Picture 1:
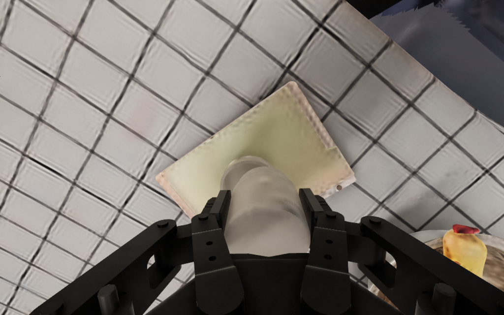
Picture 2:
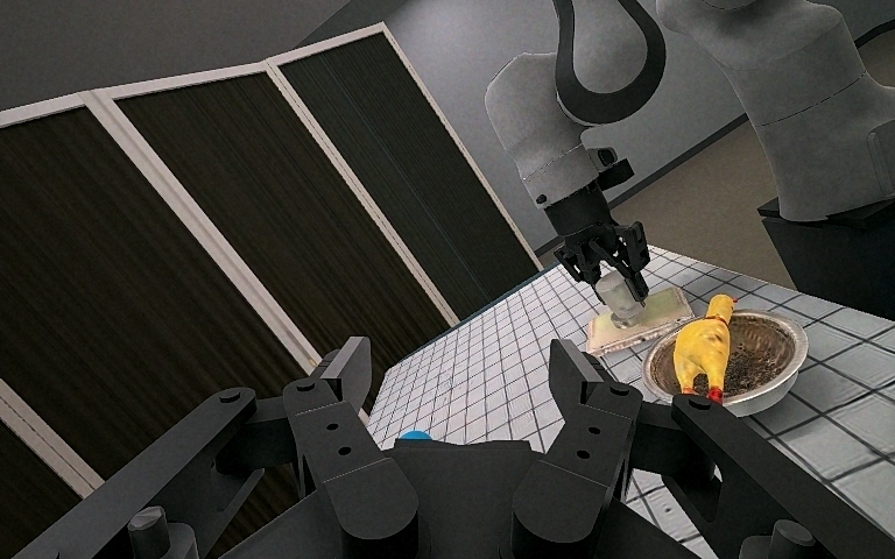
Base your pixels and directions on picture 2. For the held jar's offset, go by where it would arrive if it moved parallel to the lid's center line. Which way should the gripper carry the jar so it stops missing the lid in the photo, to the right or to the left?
It should carry it to the left.

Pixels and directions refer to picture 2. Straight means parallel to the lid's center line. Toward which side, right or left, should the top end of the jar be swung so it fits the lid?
right

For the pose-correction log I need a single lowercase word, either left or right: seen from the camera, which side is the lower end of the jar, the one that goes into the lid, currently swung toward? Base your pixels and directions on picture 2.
right

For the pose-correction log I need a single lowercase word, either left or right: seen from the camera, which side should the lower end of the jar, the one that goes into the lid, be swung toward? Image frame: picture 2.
left

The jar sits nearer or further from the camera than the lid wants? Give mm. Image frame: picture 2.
Nearer, 7.7 mm.

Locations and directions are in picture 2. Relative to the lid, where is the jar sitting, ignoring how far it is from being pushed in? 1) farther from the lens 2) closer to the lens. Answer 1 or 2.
2

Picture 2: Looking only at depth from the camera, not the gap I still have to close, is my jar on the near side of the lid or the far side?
It's on the near side.

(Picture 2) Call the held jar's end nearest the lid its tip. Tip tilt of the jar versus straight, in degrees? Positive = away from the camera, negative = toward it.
+3.2°

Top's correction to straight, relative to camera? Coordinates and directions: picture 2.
3.2° away from the camera.
